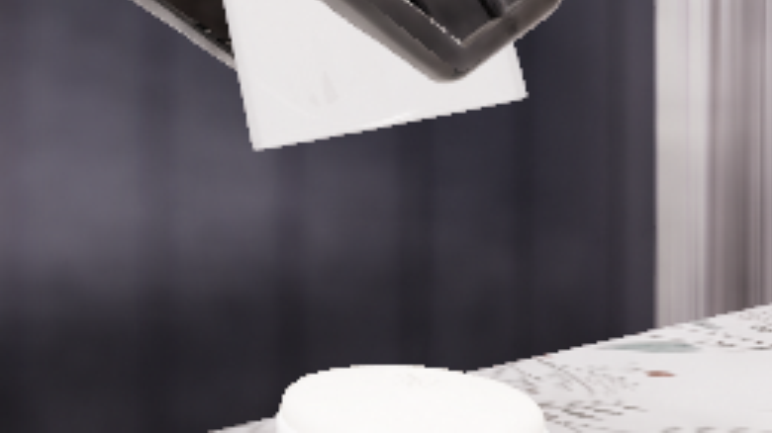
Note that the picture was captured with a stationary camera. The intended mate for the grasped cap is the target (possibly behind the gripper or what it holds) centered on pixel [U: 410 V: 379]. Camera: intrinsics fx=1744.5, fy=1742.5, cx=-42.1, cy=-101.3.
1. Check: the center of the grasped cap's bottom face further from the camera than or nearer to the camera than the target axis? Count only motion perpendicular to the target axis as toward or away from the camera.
further
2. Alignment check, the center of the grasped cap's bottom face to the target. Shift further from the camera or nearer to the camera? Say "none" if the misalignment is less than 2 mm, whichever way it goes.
nearer
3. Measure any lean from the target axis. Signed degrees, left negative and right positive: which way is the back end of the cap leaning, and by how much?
-12.7°
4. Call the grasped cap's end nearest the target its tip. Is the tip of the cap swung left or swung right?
It's swung right.
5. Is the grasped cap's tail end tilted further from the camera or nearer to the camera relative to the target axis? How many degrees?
7.5° further
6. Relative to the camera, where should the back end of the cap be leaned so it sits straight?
Toward the camera
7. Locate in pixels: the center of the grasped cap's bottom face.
(388, 124)
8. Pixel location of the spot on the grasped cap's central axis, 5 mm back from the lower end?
(376, 72)
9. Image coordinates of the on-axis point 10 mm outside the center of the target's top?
(409, 267)
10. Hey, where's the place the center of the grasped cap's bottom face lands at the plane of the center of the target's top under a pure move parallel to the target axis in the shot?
(389, 348)
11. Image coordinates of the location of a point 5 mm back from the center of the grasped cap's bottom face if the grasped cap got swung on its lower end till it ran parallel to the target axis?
(388, 71)
